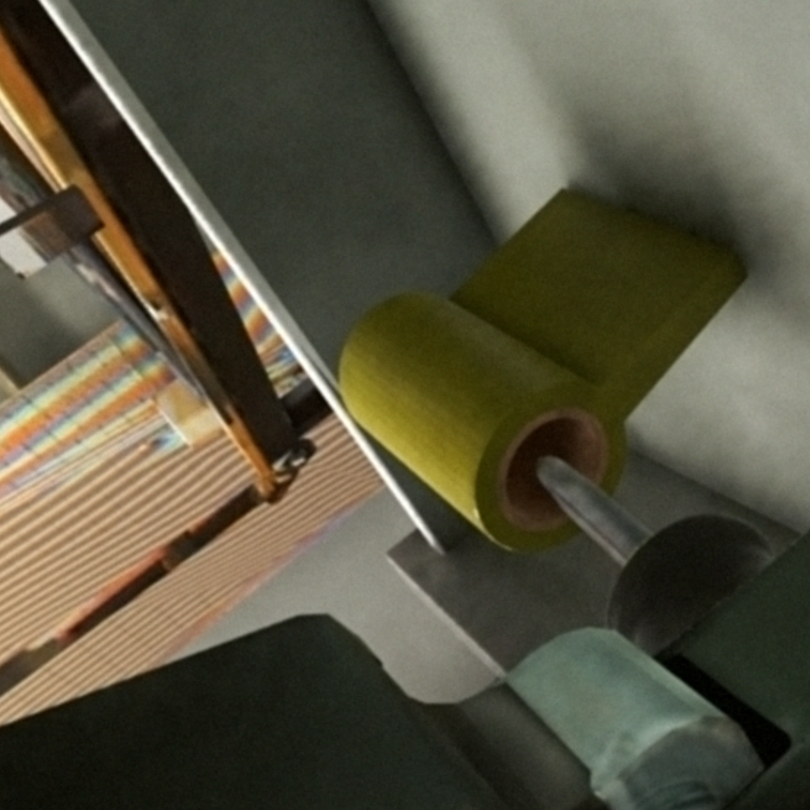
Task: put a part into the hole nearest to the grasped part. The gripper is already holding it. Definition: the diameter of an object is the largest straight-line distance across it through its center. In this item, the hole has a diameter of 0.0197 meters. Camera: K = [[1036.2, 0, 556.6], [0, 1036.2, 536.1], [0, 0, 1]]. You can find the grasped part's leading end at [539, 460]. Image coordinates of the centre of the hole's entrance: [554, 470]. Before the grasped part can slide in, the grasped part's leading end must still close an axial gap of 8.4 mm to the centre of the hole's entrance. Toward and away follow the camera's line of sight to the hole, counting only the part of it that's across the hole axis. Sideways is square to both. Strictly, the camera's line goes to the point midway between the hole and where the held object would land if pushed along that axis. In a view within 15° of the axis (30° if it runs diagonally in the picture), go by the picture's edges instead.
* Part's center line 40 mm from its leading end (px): [674, 586]
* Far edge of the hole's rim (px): [586, 494]
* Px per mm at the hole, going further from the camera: 4.2
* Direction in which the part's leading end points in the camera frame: [-0.45, -0.46, 0.76]
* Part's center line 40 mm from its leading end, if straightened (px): [703, 579]
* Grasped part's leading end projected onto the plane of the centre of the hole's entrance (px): [511, 441]
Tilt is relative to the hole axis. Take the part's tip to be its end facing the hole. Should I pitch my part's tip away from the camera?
No.
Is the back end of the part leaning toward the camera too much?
Yes
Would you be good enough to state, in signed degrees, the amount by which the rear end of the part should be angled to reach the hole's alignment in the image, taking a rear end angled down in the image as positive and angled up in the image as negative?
-4.3°
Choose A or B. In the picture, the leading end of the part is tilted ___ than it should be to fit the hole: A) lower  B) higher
B
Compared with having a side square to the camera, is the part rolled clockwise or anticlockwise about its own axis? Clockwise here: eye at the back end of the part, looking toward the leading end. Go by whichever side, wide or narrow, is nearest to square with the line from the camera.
Clockwise
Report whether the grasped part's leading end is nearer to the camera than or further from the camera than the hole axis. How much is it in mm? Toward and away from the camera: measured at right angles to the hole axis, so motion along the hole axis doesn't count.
Nearer, 12 mm
